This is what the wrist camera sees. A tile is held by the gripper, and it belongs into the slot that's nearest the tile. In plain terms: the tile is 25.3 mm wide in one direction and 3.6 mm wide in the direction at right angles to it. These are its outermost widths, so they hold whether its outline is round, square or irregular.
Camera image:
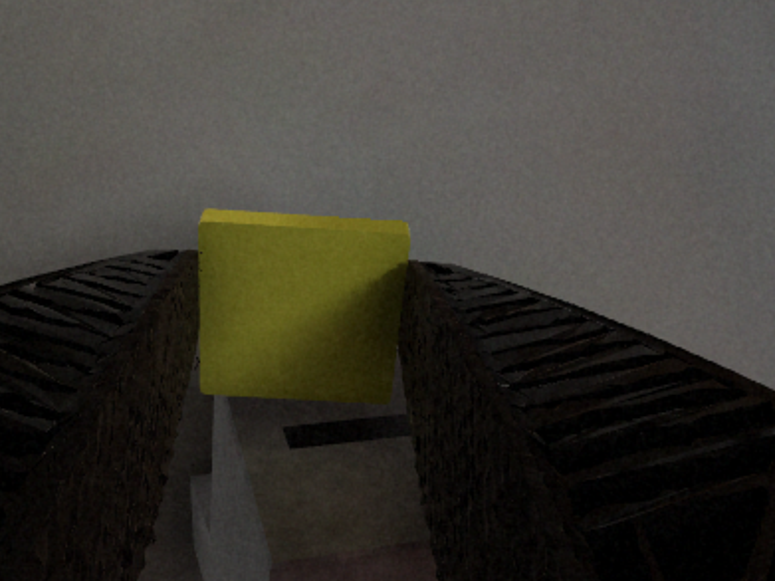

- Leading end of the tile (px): (296, 391)
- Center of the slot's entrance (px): (376, 427)
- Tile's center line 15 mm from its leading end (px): (301, 295)
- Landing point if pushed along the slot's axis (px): (292, 435)

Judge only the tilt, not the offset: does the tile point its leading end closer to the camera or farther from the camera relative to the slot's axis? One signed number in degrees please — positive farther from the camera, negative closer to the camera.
+1

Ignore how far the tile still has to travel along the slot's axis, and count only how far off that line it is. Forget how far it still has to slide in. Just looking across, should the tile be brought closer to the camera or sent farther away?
farther away

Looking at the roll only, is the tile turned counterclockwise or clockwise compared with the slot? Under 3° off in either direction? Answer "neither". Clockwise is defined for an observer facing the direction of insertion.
Clockwise

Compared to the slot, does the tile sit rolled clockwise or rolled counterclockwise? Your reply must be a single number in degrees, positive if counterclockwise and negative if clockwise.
-16

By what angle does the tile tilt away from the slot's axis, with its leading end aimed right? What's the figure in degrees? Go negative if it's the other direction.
+1

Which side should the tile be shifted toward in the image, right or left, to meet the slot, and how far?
Right, 11.7 mm
